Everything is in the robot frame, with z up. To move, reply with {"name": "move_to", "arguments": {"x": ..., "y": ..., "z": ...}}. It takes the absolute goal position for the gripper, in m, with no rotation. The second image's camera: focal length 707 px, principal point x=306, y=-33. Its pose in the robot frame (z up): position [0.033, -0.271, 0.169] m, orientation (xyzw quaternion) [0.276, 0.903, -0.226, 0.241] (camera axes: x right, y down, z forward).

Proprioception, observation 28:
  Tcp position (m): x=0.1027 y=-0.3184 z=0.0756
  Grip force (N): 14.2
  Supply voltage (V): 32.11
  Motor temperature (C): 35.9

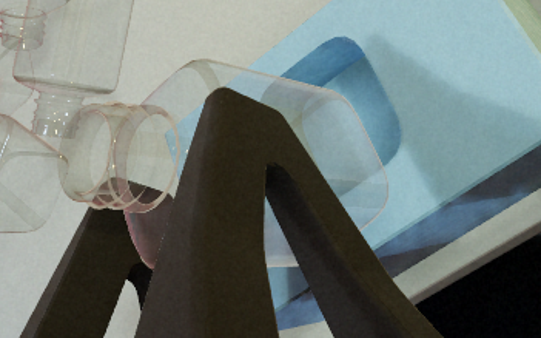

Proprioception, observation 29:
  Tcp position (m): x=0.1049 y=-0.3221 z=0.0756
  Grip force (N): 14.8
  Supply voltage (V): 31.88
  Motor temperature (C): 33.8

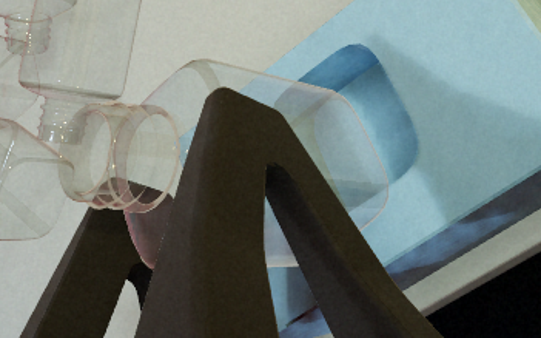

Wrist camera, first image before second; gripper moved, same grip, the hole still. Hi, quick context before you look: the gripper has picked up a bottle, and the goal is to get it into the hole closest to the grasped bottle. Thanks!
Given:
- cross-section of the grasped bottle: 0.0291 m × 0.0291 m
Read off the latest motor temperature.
33.8 C
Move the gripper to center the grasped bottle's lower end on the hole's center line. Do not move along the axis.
{"name": "move_to", "arguments": {"x": 0.0981, "y": -0.3292, "z": 0.0756}}
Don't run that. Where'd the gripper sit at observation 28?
x=0.1027 y=-0.3184 z=0.0756
